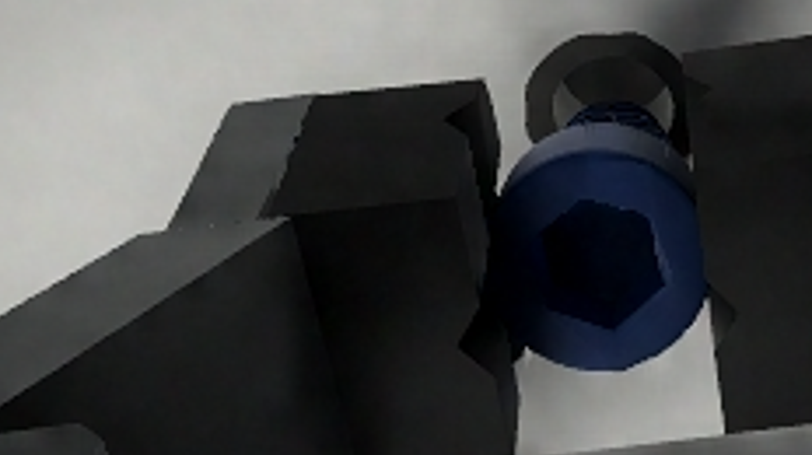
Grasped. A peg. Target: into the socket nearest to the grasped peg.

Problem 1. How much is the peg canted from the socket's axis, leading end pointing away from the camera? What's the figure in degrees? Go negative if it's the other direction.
13
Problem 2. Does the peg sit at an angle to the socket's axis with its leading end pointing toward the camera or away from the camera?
away
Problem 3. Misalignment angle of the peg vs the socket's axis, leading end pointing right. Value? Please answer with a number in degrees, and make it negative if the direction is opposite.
1
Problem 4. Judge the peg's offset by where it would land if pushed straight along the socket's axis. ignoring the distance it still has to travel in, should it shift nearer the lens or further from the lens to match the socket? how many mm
nearer the lens, 2 mm
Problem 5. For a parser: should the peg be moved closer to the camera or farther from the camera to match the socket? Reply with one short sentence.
It should be moved closer to the camera.
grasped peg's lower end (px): (614, 153)
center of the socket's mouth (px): (612, 112)
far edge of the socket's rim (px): (610, 167)
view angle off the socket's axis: 24°
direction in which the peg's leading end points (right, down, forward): [-0.03, -0.20, 0.98]
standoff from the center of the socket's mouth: 2 mm
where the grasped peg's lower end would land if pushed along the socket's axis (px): (614, 143)
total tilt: 13°
